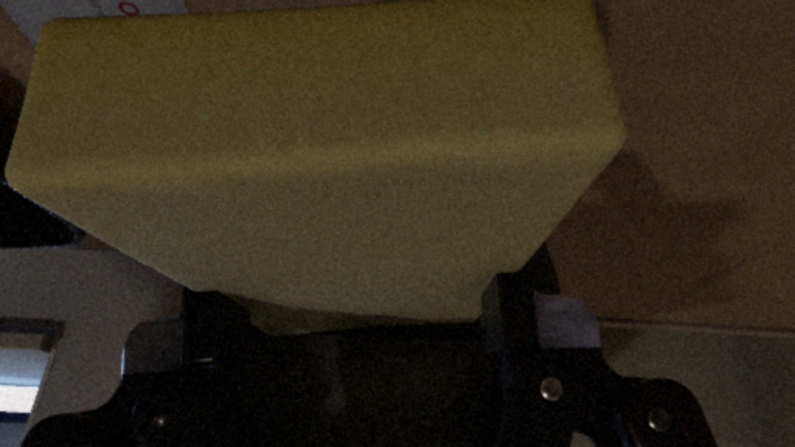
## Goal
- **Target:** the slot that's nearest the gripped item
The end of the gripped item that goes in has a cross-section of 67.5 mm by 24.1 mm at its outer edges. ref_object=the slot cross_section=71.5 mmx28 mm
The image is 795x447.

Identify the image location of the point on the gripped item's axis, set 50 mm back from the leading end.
[356, 246]
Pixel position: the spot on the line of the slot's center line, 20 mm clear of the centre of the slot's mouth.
[376, 273]
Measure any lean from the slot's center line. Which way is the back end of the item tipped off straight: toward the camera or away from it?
The back end is tipped toward the camera.
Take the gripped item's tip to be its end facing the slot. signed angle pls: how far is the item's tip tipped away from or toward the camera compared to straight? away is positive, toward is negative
+5°
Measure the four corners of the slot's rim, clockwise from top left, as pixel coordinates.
[279, 252], [485, 258], [489, 340], [267, 332]
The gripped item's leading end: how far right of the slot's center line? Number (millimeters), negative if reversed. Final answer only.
-3.0
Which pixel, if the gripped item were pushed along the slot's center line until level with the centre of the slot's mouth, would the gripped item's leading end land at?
[370, 296]
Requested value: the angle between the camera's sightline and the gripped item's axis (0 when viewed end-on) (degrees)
13°
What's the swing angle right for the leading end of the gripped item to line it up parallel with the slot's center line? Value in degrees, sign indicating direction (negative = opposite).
-1
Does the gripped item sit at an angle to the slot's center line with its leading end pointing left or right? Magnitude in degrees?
Right, 1°
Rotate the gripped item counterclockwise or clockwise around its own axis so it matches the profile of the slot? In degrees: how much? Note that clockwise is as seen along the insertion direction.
Clockwise, 6°
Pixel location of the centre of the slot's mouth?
[379, 294]
